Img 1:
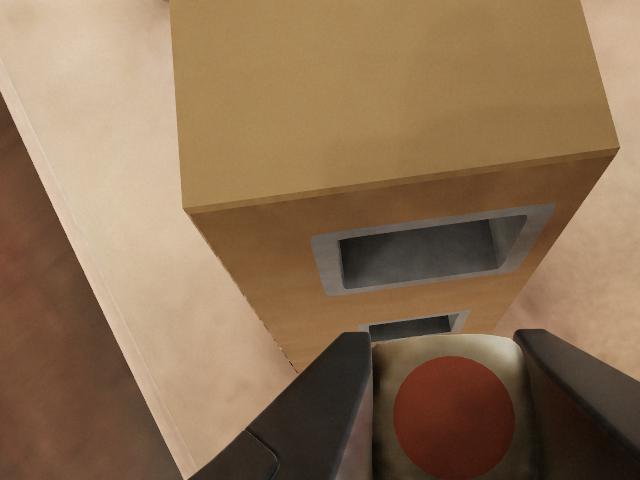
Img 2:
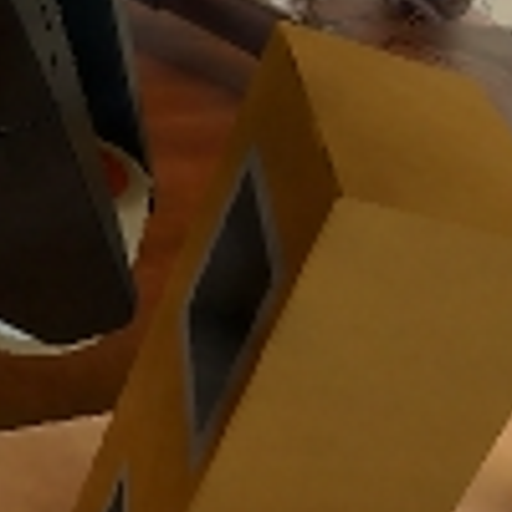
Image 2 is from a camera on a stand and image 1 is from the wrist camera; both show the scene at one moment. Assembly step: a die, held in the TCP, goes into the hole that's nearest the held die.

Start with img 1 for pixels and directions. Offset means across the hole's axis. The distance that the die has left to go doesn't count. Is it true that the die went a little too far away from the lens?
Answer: No
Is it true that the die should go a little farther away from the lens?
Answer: Yes
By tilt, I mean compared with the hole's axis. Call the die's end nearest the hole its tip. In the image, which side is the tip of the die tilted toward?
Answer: Right
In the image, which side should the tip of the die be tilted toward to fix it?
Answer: Left
